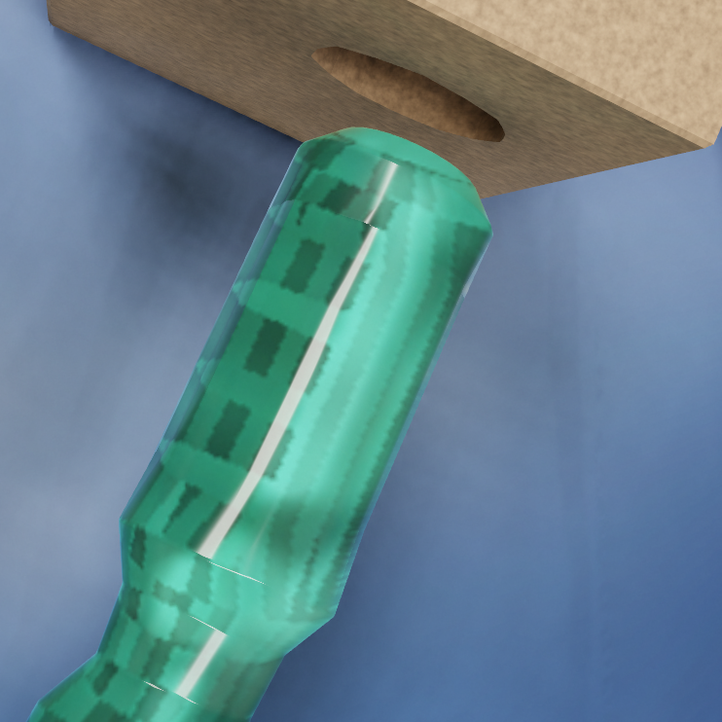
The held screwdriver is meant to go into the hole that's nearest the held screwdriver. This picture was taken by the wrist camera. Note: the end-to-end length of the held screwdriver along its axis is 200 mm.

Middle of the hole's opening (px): (411,96)
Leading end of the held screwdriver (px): (408,162)
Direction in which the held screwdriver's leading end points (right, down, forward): [0.40, -0.90, 0.15]
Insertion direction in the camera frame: [0.39, -0.92, 0.00]
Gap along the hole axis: 9.4 mm
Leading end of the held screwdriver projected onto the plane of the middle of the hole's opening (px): (440,88)
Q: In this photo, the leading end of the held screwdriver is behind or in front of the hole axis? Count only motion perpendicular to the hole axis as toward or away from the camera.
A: In front
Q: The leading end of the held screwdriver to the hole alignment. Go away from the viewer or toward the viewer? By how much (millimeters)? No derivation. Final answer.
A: 8.1 mm away
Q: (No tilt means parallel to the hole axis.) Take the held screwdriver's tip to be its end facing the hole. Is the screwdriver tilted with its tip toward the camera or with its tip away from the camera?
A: It's tilted 8° with its tip away from the camera.
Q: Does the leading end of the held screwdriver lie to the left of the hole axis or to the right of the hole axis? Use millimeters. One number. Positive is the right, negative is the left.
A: 2.9
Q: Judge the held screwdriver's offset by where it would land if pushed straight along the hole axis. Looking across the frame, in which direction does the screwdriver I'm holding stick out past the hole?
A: To the right.
